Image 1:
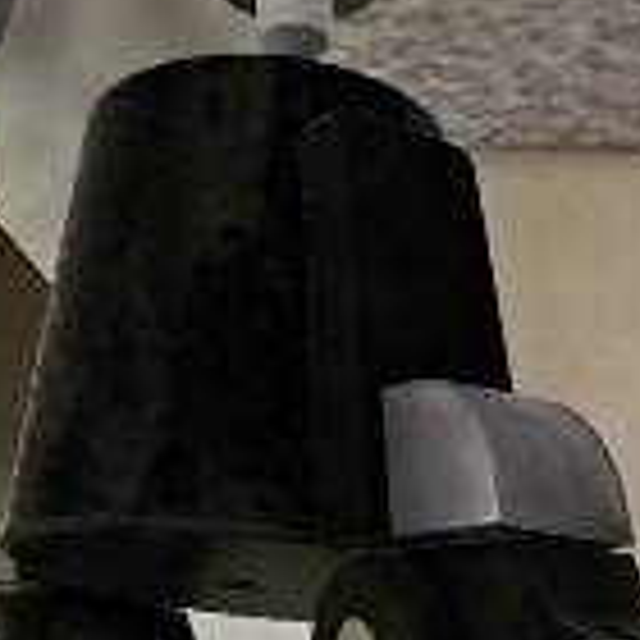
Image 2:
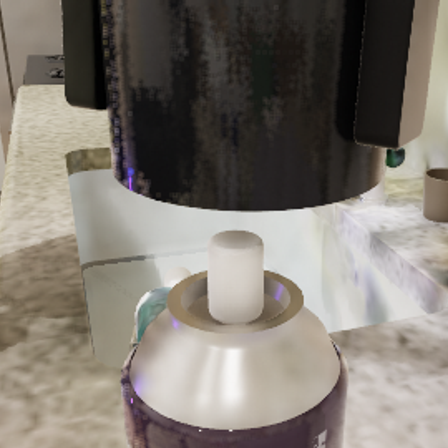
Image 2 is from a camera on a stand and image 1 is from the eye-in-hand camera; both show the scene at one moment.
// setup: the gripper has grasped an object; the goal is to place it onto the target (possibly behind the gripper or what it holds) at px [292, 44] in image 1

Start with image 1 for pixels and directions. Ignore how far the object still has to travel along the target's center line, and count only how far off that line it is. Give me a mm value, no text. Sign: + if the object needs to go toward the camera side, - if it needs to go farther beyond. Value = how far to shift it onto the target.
3

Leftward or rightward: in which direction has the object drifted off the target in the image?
Leftward

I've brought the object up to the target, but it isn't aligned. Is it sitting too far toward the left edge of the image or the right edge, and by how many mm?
The left edge, 3 mm

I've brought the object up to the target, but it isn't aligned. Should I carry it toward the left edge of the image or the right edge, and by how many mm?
The right edge, 3 mm
